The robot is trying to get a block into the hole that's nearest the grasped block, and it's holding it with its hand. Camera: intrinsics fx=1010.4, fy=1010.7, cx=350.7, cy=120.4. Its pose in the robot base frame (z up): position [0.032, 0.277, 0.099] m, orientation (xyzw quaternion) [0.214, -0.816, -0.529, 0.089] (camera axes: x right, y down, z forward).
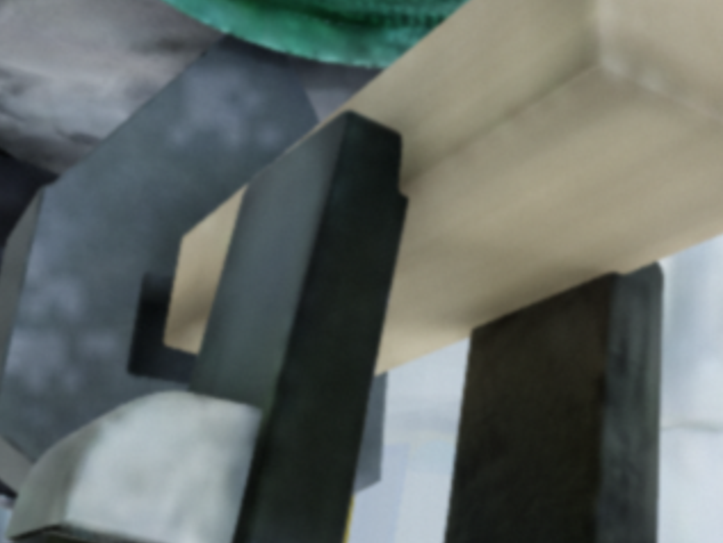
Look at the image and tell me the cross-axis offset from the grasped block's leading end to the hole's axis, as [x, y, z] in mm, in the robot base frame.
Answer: [-5.0, 0.0, -3.8]
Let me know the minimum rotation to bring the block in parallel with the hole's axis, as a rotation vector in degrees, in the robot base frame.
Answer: [-5, 0, 4]
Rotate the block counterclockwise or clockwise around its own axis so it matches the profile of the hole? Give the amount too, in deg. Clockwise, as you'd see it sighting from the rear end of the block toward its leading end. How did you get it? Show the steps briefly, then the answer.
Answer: Across its leading end, its midline runs from (254, 370) to (268, 262)
Matched to the hole, that would run from (256, 370) to (266, 261)
So it's rolled about 3° clockwise
Answer: Counterclockwise, 3°
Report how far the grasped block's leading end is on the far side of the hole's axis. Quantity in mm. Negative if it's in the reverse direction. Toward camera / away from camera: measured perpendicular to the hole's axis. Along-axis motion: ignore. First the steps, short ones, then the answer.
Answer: Leading end at (261, 314), hole at (216, 336)
Gap along the axis ≈ 33.5 mm
Pushed straight in, it lands at (183, 355)
Its miss has a component of 38.2 px toward the camera
Scale that way ≈ 6.05 px/mm
Offset = 38.2 / 6.05 = 6.3 mm
Answer: -6.3
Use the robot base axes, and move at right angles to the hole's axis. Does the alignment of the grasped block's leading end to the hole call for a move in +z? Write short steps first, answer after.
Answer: Move down in the image ≈ -0.2 mm, along [-0.58, 0.00, 0.81]
Move away from the camera ≈ 6.3 mm, along [-0.81, 0.00, -0.58]
z: -0.2 × 0.81 + 6.3 × -0.58 = -3.8 mm
Answer: No
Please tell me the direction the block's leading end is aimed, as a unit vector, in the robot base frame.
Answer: [0.07, 0.99, 0.09]
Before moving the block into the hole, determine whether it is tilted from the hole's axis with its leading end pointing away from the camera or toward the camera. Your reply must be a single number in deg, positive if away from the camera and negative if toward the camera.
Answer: -6
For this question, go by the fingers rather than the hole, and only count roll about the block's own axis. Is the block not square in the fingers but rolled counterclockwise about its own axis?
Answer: Yes
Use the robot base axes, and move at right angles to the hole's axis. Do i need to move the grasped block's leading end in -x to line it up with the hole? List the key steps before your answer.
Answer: Move down in the image ≈ -0.2 mm, along [-0.58, 0.00, 0.81]
Move away from the camera ≈ 6.3 mm, along [-0.81, 0.00, -0.58]
x: -0.2 × -0.58 + 6.3 × -0.81 = -5.0 mm
Answer: Yes
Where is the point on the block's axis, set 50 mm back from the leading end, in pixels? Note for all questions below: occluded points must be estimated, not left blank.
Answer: (502, 173)
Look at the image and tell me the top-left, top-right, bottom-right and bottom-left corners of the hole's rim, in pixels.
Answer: (143, 271), (298, 302), (287, 400), (125, 373)
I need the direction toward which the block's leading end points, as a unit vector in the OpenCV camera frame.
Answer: [-0.51, 0.41, 0.76]
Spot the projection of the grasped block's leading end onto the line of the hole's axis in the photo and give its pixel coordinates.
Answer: (300, 293)
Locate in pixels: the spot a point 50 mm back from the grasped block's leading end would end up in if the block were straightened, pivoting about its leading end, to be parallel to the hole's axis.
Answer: (469, 207)
